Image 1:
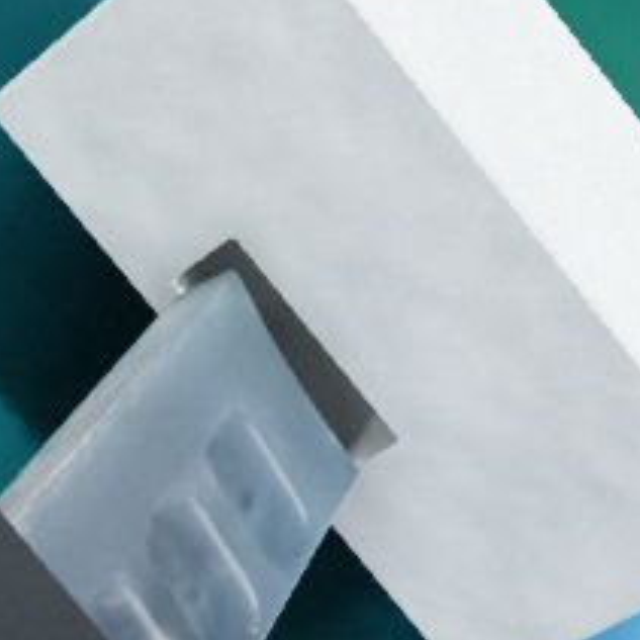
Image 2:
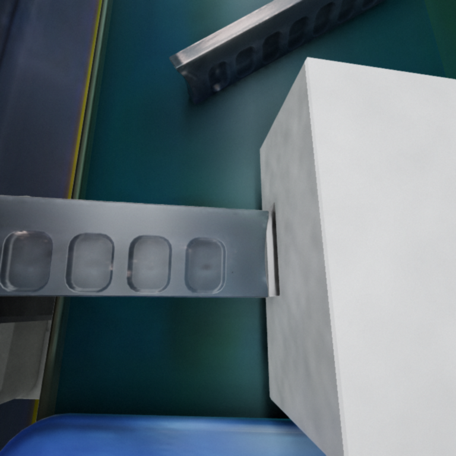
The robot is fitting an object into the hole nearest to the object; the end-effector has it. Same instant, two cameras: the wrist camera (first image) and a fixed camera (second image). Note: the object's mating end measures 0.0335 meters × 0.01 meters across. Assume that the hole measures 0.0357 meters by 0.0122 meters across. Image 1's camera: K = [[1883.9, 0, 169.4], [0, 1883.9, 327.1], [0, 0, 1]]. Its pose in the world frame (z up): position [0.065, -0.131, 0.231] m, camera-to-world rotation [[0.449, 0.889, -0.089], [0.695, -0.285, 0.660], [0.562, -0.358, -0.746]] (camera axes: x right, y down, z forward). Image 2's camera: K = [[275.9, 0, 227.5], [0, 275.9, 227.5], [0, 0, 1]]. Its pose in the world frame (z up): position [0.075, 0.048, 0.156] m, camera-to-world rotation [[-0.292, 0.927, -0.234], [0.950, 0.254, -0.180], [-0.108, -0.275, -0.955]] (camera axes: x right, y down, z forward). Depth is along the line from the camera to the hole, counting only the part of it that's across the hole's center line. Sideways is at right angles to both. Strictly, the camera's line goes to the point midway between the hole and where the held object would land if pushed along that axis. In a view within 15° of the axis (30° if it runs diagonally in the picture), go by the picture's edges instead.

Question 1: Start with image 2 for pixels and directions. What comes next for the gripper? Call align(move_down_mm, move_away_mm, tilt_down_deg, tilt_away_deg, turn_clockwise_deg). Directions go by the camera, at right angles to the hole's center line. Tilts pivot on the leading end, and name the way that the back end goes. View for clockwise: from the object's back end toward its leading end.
align(-1.7, -2.7, 0, 0, -8)
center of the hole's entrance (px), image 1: (284, 360)
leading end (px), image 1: (269, 383)
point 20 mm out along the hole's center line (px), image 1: (235, 429)
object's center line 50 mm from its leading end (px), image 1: (130, 579)
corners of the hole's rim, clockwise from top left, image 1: (169, 282), (232, 235), (400, 440), (333, 480)
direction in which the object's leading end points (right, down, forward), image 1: [0.36, -0.42, 0.84]
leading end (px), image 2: (265, 253)
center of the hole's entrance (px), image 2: (272, 249)
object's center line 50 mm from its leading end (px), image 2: (135, 249)
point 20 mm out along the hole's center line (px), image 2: (221, 248)
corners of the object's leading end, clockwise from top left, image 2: (262, 214), (269, 210), (268, 297), (261, 294)
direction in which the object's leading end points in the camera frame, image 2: [0.99, 0.04, 0.16]
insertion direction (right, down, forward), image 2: [0.99, 0.04, 0.16]
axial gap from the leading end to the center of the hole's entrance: 2 mm
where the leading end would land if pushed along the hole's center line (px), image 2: (269, 253)
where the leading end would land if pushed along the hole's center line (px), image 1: (273, 377)
